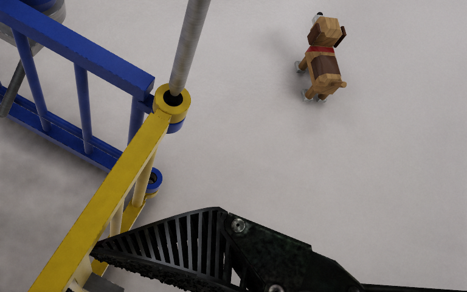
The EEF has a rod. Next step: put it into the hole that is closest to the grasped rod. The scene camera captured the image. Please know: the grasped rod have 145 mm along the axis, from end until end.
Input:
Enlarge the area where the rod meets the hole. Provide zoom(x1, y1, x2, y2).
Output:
zoom(120, 30, 220, 130)
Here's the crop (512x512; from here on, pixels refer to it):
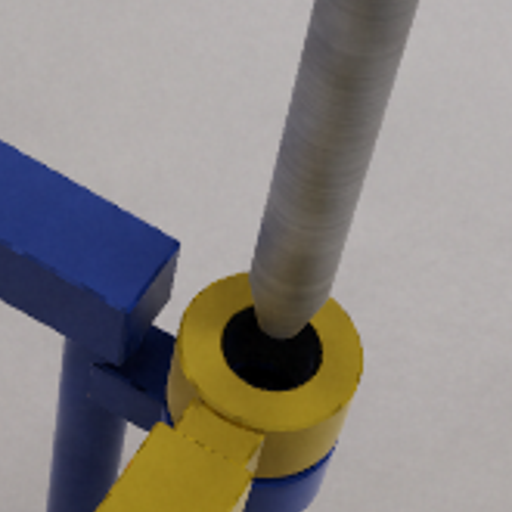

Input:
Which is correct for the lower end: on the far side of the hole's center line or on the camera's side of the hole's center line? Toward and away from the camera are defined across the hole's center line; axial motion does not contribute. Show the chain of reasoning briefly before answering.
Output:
Lower end at (279, 319), hole at (272, 347)
Gap along the axis ≈ 1.4 mm
Pushed straight in, it lands at (277, 329)
Its miss has a component of 18.3 px away from the camera
Scale that way ≈ 11.16 px/mm
Offset = 18.3 / 11.16 = 1.6 mm
So: Far side

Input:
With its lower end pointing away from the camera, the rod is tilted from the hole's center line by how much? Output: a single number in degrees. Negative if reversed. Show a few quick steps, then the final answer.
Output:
If it were straight, the rod would be seen about 34° from end-on
It's seen about 35° from end-on
Its rear end leans 35 - 34 = 1° away from the camera, so its lower end points towards the camera
So: -1
